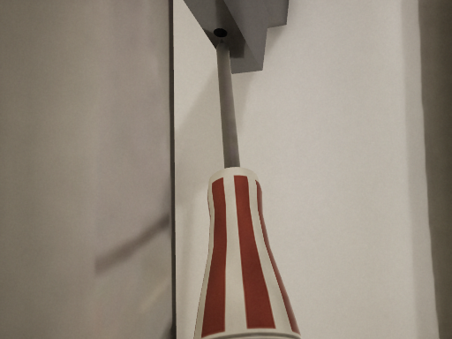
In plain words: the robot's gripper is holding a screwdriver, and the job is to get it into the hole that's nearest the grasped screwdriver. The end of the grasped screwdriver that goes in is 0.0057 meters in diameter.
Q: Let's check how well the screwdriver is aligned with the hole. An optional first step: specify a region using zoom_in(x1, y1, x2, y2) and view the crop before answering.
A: zoom_in(150, 10, 250, 110)
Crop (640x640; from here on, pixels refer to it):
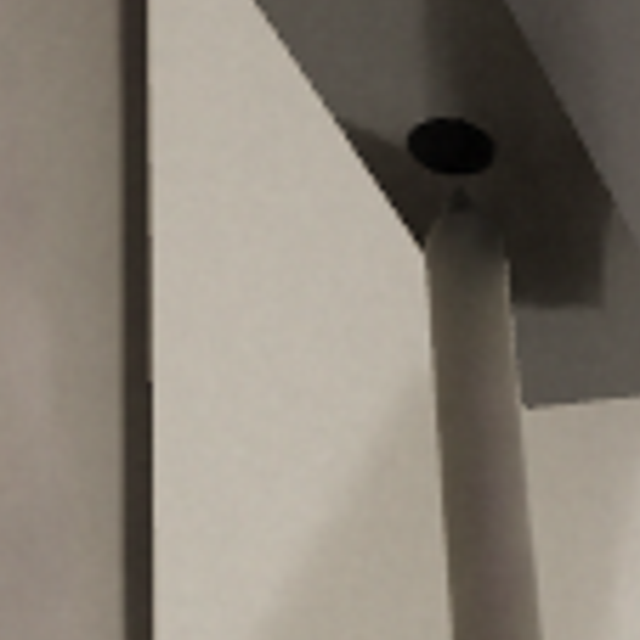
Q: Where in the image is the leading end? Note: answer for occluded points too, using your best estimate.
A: (459, 185)
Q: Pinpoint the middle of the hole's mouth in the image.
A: (451, 147)
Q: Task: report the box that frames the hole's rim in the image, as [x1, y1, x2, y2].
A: [406, 118, 496, 175]
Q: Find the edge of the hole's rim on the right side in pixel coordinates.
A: (496, 155)
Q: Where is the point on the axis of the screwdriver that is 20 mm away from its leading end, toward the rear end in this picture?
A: (473, 369)
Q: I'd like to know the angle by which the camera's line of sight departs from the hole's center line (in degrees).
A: 53
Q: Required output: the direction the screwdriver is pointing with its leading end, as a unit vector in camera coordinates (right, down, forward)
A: [-0.05, -0.81, 0.59]
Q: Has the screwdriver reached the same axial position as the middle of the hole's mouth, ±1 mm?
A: yes
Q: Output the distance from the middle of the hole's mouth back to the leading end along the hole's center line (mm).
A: 0.7
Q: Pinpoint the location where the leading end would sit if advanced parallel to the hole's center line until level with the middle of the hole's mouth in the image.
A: (460, 177)
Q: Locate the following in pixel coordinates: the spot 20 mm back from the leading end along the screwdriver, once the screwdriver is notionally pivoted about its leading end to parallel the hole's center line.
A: (421, 427)
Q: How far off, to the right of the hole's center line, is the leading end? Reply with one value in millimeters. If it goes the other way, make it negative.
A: +1.0
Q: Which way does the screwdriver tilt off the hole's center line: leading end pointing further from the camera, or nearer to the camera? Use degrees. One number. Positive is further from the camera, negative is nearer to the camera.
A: +18
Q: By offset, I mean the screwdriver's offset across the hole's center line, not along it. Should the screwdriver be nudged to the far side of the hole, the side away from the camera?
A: No
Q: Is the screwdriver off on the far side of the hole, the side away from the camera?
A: Yes
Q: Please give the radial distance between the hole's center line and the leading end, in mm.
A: 3.3
